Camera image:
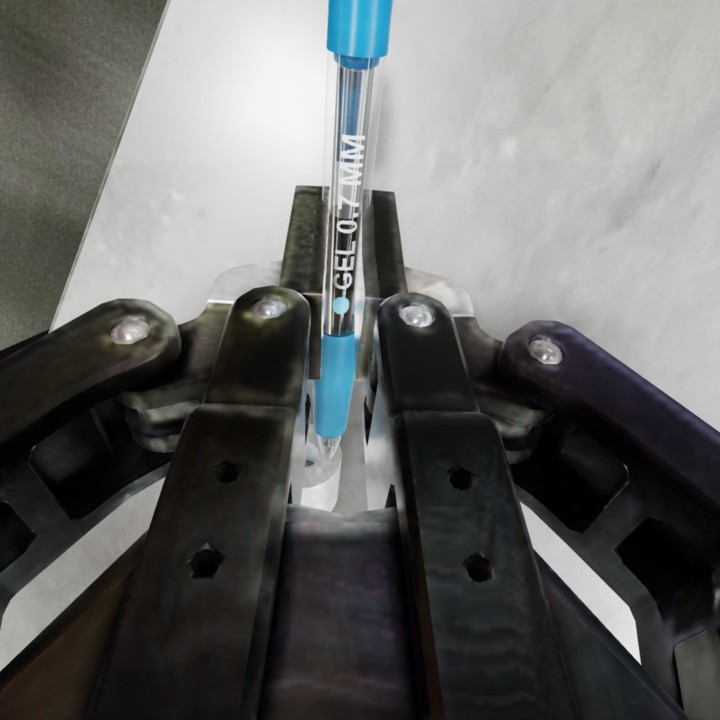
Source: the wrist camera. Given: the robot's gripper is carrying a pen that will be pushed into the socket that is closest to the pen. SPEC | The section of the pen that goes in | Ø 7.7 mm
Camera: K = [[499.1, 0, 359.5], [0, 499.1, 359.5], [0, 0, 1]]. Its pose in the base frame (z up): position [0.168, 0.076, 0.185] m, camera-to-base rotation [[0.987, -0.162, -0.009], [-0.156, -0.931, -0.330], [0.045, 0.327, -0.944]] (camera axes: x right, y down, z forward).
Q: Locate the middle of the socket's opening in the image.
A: (304, 454)
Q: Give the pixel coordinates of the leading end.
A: (327, 455)
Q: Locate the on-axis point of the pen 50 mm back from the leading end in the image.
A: (336, 335)
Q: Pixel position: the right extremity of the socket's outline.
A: (318, 454)
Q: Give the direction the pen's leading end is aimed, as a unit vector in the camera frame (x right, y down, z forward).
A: [-0.09, 0.73, 0.68]
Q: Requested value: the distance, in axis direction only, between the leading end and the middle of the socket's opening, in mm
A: 9.1 mm
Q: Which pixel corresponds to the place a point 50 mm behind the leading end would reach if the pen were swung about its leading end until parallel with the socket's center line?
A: (333, 351)
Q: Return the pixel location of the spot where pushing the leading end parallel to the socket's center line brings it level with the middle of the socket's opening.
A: (327, 468)
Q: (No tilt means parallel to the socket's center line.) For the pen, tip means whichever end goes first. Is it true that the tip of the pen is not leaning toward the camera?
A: No
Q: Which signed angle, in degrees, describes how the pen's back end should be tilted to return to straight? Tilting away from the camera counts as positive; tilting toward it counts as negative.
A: -7°
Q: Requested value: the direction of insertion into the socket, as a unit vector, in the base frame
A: [-0.19, -0.84, -0.51]
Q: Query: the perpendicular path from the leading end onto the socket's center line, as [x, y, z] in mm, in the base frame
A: [-7.1, 4.3, -4.5]
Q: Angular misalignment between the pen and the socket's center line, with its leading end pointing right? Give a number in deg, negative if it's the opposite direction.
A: -1
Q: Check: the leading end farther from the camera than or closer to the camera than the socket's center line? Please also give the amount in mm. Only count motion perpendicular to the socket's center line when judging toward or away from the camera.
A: Closer, 5.5 mm
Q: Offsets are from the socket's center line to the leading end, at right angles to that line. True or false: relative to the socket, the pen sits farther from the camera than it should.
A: False
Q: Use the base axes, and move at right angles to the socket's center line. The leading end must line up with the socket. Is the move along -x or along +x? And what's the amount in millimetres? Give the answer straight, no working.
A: -x, 7.1 mm
